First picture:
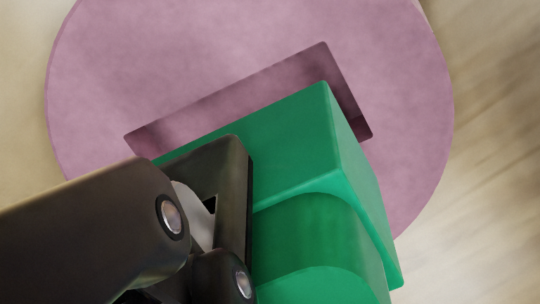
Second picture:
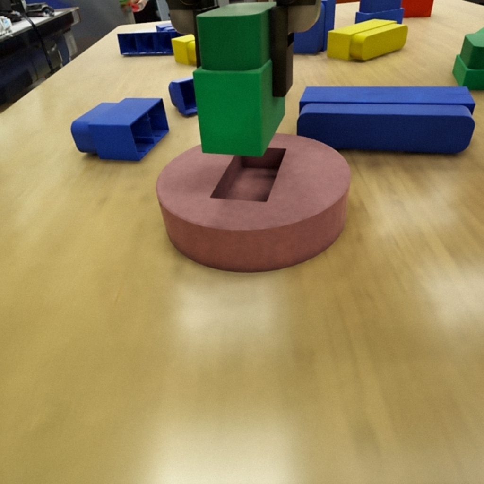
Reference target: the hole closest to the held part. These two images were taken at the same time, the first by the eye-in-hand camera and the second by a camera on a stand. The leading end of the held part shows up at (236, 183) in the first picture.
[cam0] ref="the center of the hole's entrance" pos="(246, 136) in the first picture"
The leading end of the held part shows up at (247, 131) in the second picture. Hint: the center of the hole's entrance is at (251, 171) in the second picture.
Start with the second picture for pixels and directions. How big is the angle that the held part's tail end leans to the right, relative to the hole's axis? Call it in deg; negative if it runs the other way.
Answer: +2
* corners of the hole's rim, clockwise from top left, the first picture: (121, 136), (324, 39), (374, 136), (181, 217)
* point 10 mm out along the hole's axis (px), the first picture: (243, 155)
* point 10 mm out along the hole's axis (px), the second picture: (250, 155)
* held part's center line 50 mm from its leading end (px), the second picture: (243, 28)
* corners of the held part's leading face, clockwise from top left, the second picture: (236, 112), (285, 114), (262, 157), (201, 153)
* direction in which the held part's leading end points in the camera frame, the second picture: [0.05, 0.80, 0.60]
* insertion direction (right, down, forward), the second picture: [0.08, 0.77, 0.63]
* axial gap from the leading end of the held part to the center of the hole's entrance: 0.024 m
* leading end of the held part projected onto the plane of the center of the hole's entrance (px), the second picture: (250, 171)
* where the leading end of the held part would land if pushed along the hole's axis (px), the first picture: (245, 135)
